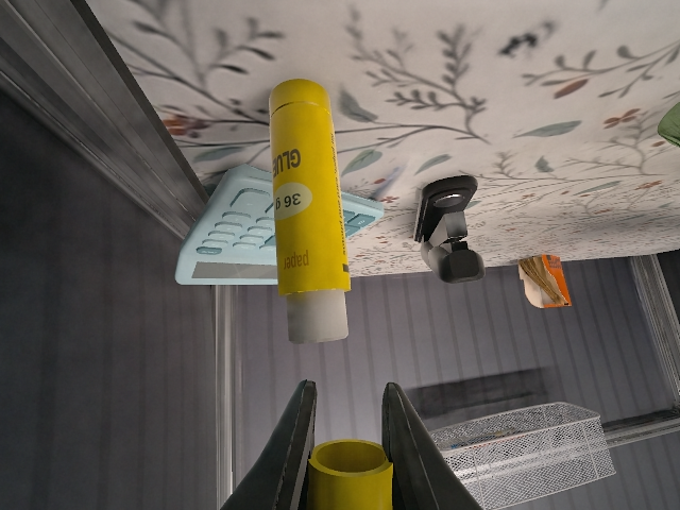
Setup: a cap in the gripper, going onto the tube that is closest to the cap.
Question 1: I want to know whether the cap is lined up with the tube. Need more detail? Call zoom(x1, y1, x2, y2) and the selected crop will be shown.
zoom(250, 240, 520, 510)
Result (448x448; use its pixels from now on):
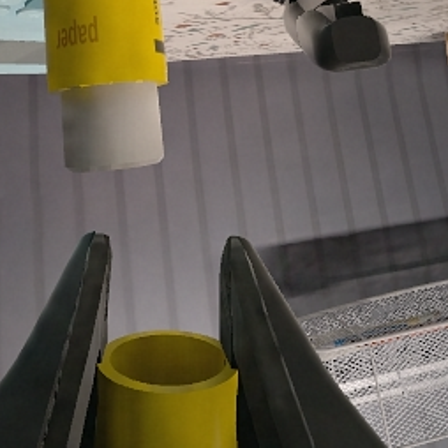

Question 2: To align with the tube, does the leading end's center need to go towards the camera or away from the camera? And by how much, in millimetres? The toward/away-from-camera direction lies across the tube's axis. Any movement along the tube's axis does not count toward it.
Can't tell exactly from this view: probably between 8.0 mm towards and 10.0 mm away. I'd look again from closer, or from another side.

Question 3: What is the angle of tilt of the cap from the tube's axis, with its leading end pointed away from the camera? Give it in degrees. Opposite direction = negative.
2

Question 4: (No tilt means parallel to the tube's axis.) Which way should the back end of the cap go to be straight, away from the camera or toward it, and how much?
Away from the camera, 2 degrees.

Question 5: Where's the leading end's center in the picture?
(167, 357)

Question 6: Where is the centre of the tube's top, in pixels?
(115, 166)

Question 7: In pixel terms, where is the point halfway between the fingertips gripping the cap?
(167, 263)

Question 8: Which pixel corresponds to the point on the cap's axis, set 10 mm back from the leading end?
(168, 421)

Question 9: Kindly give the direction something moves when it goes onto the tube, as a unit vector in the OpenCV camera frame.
[-0.10, -0.97, 0.21]

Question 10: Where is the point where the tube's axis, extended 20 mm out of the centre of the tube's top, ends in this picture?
(124, 275)

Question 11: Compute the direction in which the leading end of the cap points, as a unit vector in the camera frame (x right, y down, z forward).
[0.00, -0.97, 0.25]

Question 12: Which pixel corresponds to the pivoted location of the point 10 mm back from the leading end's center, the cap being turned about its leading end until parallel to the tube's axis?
(173, 420)

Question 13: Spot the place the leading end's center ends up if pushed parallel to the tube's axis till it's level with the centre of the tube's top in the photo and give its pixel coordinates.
(149, 162)
